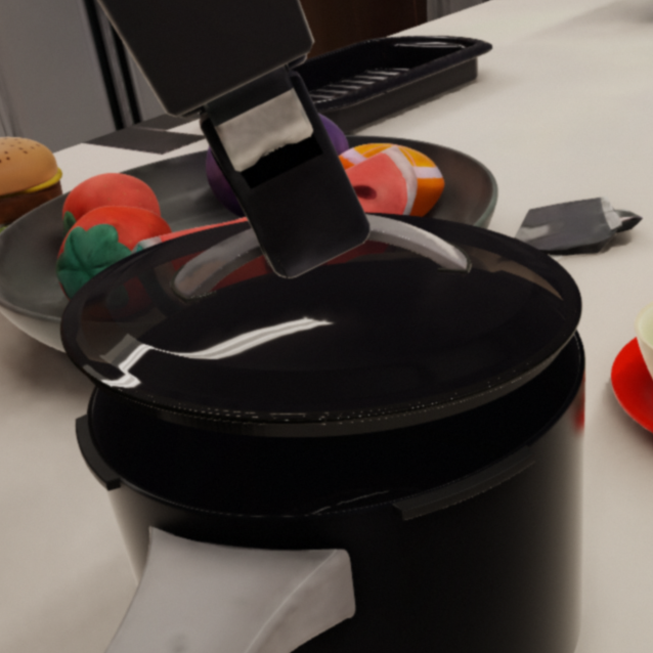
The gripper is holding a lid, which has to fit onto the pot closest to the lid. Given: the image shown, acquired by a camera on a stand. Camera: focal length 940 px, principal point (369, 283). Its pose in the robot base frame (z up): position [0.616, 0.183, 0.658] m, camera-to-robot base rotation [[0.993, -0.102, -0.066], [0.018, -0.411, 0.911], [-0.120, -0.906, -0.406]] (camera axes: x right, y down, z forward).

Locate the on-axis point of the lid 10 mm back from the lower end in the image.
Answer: (322, 268)
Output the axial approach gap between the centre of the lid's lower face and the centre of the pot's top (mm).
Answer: 12.8
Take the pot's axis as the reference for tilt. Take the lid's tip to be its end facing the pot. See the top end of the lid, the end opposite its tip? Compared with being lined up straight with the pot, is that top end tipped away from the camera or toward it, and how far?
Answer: Away from the camera, 2 degrees.
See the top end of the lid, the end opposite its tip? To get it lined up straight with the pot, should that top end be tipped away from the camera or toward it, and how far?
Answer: Toward the camera, 2 degrees.
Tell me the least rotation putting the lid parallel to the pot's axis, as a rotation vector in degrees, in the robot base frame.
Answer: [2, -5, 0]
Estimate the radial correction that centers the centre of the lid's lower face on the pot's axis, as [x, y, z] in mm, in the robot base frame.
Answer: [0.2, 0.6, 0.0]
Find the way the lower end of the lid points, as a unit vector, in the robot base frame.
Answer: [-0.09, -0.04, -1.00]
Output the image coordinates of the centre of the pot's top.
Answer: (333, 358)
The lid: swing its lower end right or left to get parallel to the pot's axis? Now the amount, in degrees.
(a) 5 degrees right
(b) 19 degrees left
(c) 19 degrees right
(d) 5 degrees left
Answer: a
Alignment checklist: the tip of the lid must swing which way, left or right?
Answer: right
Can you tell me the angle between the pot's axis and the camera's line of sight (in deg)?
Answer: 62
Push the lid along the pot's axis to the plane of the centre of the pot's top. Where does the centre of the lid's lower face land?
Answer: (332, 360)
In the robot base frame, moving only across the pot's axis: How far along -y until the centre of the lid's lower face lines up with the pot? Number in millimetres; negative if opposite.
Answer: -0.6
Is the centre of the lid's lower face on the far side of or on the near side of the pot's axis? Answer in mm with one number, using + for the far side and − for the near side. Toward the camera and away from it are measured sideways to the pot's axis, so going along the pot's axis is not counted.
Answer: -0.6
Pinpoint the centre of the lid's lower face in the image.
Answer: (324, 310)
